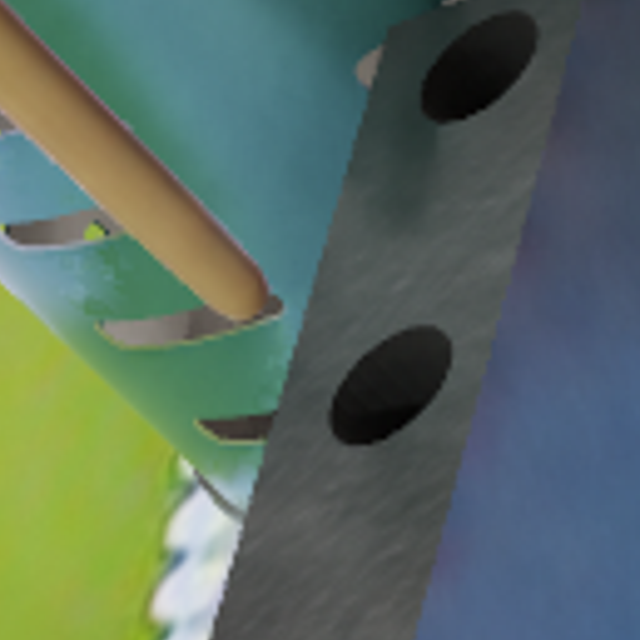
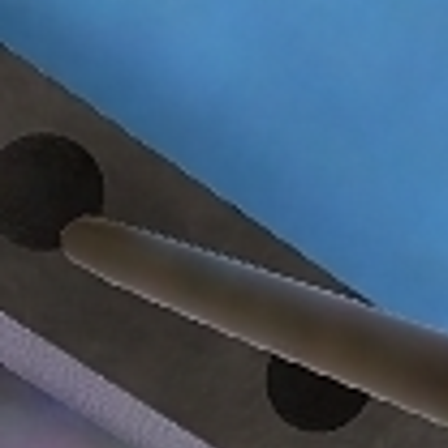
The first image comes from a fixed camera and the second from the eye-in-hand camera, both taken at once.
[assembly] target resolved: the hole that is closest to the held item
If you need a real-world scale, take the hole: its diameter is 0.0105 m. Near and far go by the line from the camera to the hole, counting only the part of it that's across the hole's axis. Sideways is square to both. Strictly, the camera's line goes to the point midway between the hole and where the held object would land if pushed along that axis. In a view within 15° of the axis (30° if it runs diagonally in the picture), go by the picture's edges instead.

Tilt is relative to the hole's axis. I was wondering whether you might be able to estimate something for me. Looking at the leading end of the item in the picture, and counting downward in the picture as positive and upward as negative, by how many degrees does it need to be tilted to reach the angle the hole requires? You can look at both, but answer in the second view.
+2°
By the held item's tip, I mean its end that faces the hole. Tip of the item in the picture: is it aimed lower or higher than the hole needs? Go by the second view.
higher
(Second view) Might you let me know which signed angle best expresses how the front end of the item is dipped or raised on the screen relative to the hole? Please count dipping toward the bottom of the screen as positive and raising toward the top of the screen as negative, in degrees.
-2°
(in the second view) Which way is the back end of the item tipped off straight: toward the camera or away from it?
The back end is tipped toward the camera.
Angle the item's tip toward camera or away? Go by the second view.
toward
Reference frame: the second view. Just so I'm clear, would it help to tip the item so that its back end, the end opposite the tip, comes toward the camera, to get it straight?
No
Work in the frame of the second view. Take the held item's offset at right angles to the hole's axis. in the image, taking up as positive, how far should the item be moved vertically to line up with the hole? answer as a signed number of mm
+3.2 mm
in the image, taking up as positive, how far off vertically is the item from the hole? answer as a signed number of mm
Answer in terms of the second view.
-3.2 mm
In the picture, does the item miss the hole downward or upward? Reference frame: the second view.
It misses downward in the picture.
